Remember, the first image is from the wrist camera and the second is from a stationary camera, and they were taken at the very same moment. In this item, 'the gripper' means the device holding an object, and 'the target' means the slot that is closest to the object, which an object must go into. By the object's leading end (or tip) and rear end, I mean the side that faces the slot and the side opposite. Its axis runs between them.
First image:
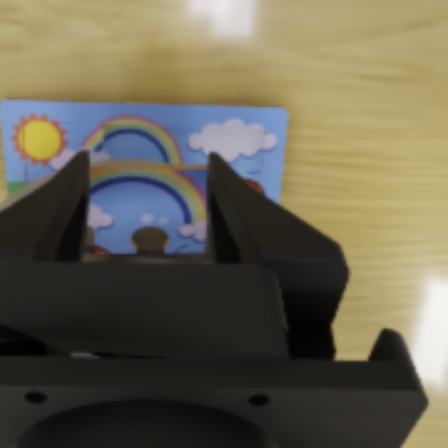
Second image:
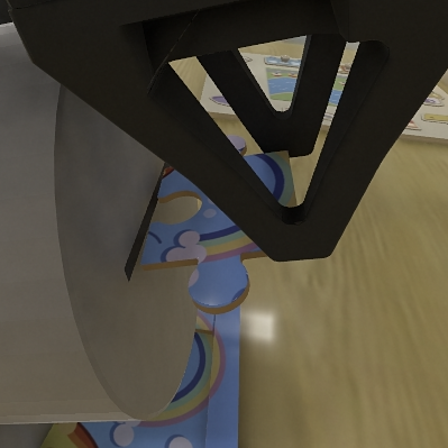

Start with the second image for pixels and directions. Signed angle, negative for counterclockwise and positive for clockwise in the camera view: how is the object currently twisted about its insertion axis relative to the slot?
-6°
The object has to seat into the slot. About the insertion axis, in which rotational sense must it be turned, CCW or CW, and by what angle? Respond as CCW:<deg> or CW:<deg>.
CW:6
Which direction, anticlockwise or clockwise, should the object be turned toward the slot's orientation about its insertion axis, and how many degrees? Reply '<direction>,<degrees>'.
clockwise,6
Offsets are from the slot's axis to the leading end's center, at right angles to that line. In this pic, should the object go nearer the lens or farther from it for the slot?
Farther
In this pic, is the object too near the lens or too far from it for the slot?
Too near
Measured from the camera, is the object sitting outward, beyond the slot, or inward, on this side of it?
Inward
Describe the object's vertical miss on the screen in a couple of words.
Too far down
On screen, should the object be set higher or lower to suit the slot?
higher
